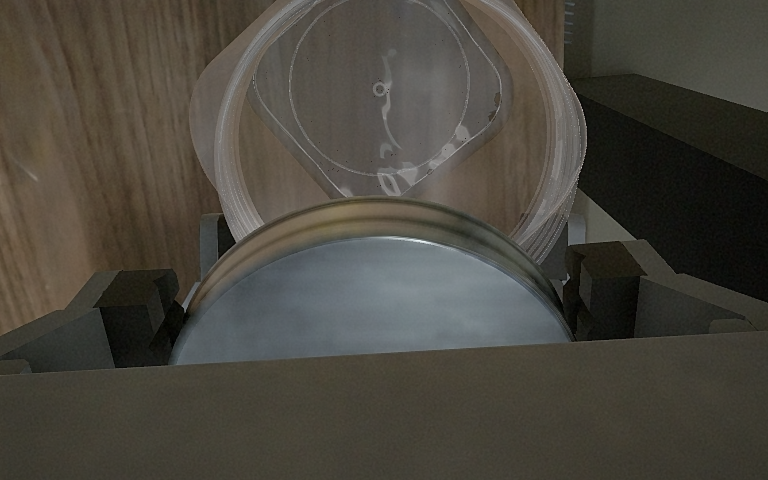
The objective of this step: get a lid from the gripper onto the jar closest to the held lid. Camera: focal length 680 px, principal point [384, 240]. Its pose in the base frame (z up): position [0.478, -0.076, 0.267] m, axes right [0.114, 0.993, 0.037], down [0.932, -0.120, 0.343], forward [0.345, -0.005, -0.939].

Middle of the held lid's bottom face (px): [376, 376]
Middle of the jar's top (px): [398, 171]
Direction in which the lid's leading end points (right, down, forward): [-0.02, -0.43, 0.90]
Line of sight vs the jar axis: 15 degrees
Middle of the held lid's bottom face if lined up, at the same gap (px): [402, 184]
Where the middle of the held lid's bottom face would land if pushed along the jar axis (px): [374, 352]
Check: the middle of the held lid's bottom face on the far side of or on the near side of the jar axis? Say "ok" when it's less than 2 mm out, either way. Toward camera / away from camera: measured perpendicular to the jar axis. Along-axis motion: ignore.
Far side
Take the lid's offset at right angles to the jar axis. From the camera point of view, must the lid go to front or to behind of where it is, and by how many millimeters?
To front, 41.6 mm
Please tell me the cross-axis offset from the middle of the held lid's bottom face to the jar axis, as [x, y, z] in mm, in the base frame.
[-41.5, 10.0, 0.0]
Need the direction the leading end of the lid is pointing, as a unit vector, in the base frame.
[-0.09, 0.02, -1.00]
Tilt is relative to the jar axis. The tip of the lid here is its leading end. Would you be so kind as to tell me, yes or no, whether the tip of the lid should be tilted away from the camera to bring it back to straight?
Yes
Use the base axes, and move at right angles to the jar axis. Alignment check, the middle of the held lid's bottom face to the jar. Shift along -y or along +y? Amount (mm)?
+y, 10.0 mm
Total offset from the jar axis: 42.7 mm
